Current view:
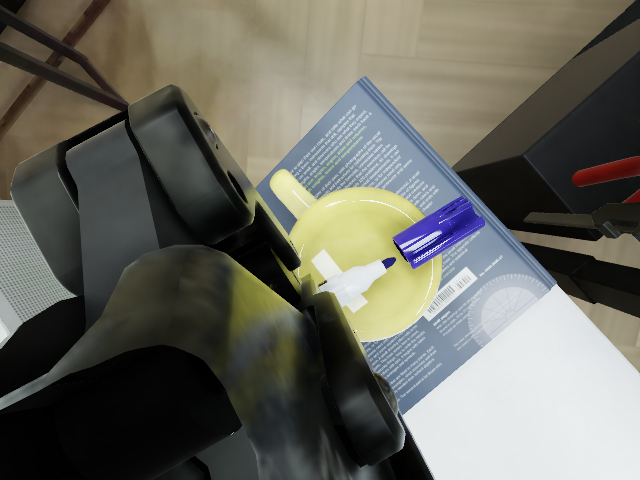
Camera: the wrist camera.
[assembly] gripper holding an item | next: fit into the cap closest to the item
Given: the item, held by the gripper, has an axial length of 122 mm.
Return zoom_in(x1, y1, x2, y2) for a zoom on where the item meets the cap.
zoom_in(340, 190, 440, 290)
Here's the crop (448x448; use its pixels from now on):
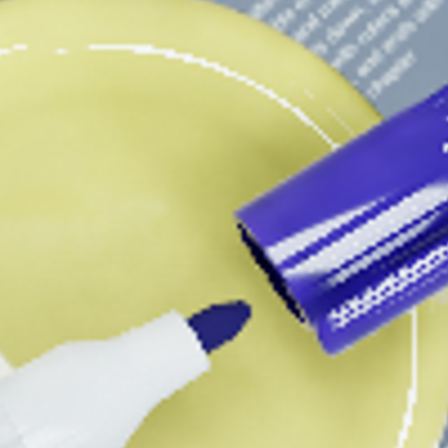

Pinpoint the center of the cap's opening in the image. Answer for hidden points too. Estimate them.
[269, 272]

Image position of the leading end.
[251, 305]

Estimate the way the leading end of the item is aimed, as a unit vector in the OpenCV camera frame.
[0.87, -0.49, 0.02]

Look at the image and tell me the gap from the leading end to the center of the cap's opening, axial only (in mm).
4.0

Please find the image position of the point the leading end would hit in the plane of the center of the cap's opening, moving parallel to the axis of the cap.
[284, 286]

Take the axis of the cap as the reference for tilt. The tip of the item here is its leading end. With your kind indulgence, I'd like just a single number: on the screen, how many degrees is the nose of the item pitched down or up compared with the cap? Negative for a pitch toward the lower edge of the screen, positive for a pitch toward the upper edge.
-2°

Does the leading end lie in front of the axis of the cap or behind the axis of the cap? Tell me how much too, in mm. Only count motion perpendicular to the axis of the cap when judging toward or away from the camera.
Unclear from this view: probably between 16.0 mm in front and 5.0 mm behind. I'd look again from closer, or from another side.

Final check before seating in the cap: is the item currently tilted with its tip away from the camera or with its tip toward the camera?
It is tilted with its tip 9° away from the camera.

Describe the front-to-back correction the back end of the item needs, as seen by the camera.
Leaning away from the camera
